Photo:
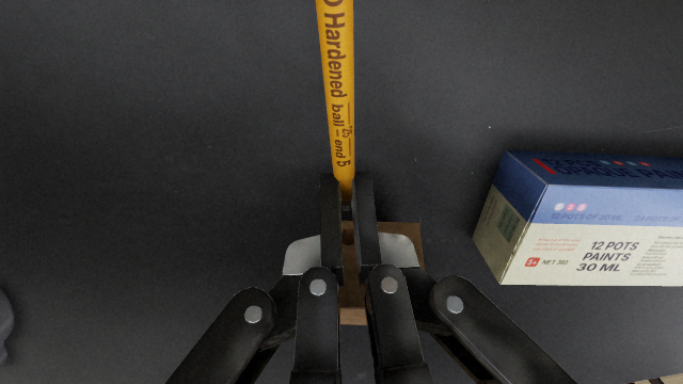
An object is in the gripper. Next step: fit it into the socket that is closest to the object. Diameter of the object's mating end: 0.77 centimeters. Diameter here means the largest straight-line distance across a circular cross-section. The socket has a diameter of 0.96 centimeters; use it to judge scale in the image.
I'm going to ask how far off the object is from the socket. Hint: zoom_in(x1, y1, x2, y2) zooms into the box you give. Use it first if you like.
zoom_in(300, 150, 430, 280)
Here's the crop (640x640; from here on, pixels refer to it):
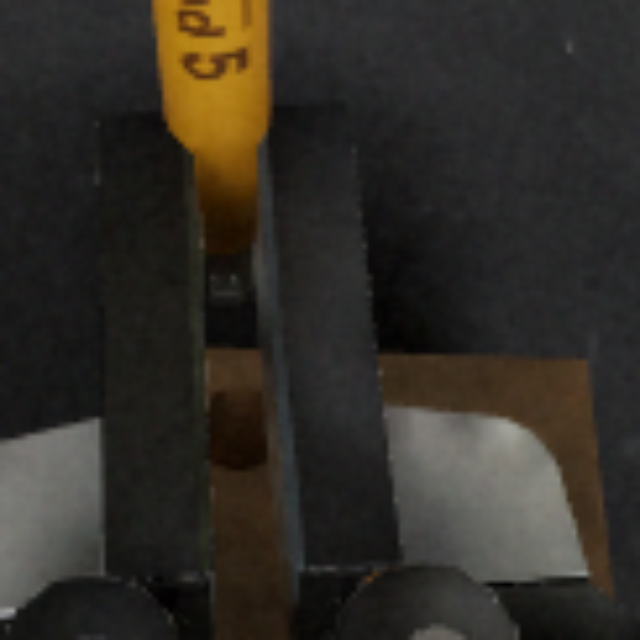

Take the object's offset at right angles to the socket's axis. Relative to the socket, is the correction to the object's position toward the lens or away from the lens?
Away from the lens

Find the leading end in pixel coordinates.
(226, 285)

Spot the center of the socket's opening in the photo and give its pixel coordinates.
(238, 427)

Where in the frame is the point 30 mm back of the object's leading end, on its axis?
(214, 73)

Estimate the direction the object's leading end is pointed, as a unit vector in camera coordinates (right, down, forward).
[0.04, 0.54, 0.84]

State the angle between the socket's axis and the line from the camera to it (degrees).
25°

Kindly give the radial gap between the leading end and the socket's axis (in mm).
3 mm
